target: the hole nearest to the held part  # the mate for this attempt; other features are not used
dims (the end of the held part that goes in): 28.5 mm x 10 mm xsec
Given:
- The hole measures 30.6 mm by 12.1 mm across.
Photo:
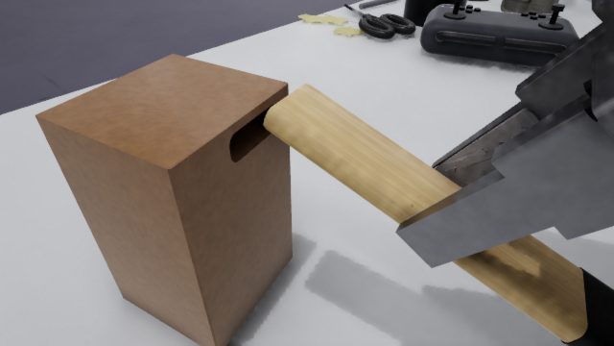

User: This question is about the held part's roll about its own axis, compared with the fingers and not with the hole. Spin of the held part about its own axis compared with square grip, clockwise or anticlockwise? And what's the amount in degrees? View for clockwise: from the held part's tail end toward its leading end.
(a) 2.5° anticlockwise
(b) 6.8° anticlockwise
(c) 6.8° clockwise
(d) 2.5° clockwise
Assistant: d
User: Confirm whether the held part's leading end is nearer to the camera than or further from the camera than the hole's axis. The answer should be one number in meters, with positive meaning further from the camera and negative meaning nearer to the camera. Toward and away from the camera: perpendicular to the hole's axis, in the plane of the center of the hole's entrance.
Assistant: 0.002
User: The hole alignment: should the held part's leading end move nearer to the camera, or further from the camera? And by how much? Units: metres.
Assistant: 0.002 m nearer
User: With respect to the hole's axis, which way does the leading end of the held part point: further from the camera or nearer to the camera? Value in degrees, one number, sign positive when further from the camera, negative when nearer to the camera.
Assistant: -12.0
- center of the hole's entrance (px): (255, 132)
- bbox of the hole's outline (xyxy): [229, 105, 277, 161]
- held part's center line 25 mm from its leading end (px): (340, 141)
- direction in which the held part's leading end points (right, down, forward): [-0.80, -0.58, 0.14]
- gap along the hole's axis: 0.007 m
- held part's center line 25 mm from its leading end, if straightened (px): (347, 120)
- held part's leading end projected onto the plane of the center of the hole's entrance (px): (267, 98)
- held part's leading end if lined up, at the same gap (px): (272, 137)
